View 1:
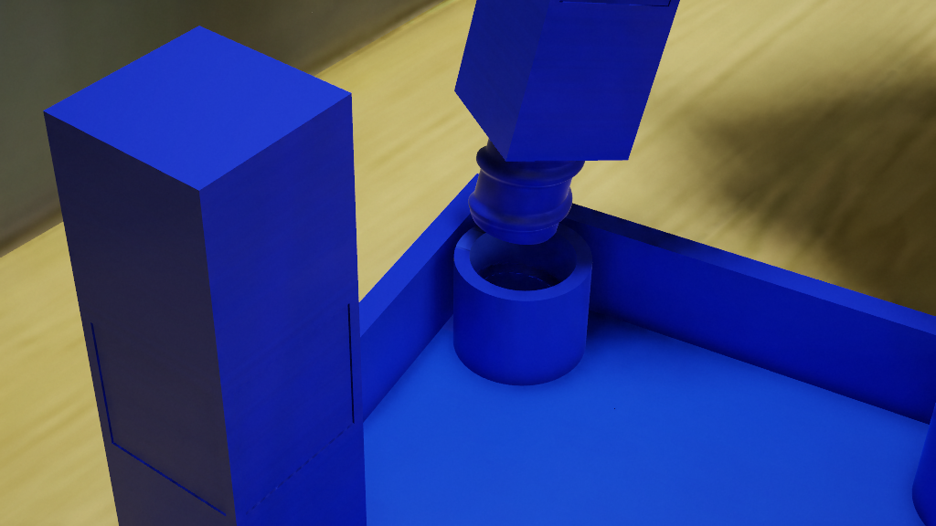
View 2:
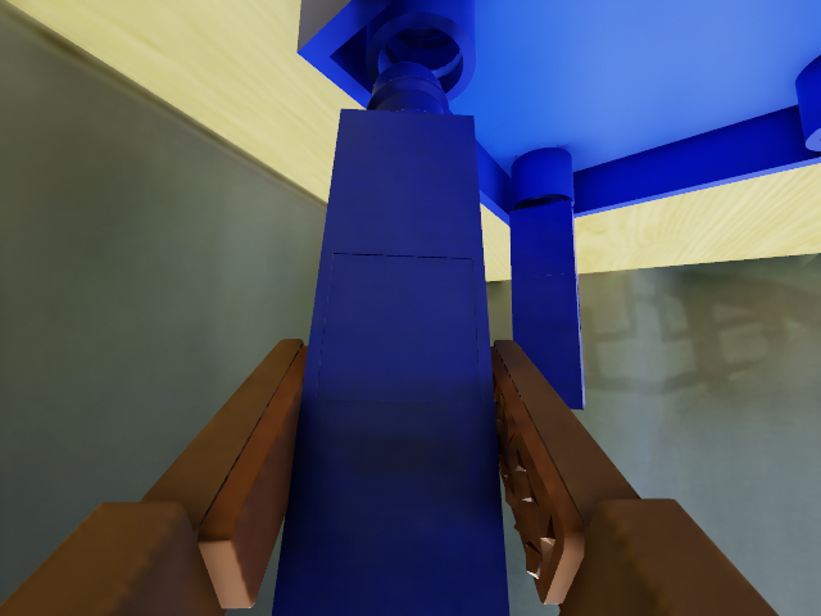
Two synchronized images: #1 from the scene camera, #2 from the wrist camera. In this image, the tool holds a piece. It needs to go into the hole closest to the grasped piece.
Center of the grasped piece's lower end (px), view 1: [512, 220]
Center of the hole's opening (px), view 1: [523, 256]
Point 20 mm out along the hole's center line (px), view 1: [526, 185]
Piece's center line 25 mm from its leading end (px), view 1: [539, 124]
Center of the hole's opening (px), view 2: [420, 68]
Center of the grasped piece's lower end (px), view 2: [407, 97]
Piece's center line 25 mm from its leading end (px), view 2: [405, 163]
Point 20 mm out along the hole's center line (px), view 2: [419, 131]
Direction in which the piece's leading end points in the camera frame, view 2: [0.02, -0.93, 0.37]
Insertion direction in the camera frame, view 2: [0.02, -0.99, 0.15]
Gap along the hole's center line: 8.3 mm
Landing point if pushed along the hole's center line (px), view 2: [407, 72]
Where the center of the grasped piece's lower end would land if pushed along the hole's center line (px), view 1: [510, 249]
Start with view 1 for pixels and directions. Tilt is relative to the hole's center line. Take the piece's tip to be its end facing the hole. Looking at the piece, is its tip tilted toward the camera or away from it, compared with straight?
toward
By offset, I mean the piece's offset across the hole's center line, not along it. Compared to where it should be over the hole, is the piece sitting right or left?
left
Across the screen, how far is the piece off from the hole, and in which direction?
2.9 mm to the left
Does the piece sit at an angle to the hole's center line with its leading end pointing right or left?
Left
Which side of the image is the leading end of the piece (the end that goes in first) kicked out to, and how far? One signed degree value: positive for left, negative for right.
12°
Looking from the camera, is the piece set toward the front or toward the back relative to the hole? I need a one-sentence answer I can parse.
It is set toward the back.
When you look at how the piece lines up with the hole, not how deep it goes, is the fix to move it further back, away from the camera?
No
